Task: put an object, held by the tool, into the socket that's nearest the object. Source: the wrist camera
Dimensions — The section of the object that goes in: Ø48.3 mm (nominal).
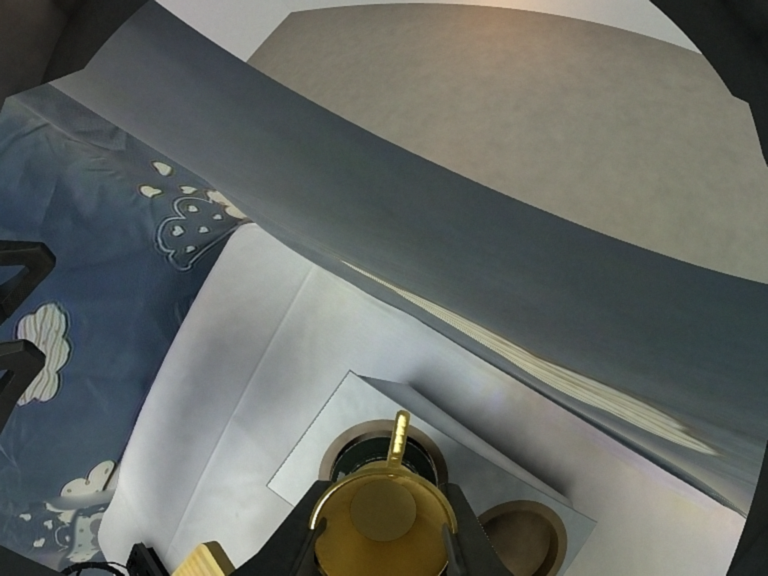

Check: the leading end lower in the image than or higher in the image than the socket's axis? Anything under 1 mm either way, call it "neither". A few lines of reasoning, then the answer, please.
Leading end at x=383, y=488, socket at x=383, y=482
Gap along the axis ≈ 11.4 mm
Pushed straight in, it lands at x=383, y=483
Its miss has a component of 0.6 px toward the bottom of the picture
Scale that way ≈ 1.96 px/mm
Offset = 0.6 / 1.96 = 0.3 mm
Answer: neither
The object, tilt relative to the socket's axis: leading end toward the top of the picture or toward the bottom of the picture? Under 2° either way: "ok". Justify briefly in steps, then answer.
Leading end at x=383, y=488
50 mm back along its center line: x=383, y=505
If it were straight, that would be at x=383, y=520
The difference has a component of 14.3 px toward the top of the picture
At about 2.81 px/mm, that's 14.3 / 2.81 = 5.1 mm
Its tail end leans asin(5.1 / 50) = 6° that way, so its leading end points toward the bottom of the picture
Answer: down
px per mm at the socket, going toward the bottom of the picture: 2.0
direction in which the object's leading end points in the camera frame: [0.00, 0.40, 0.92]
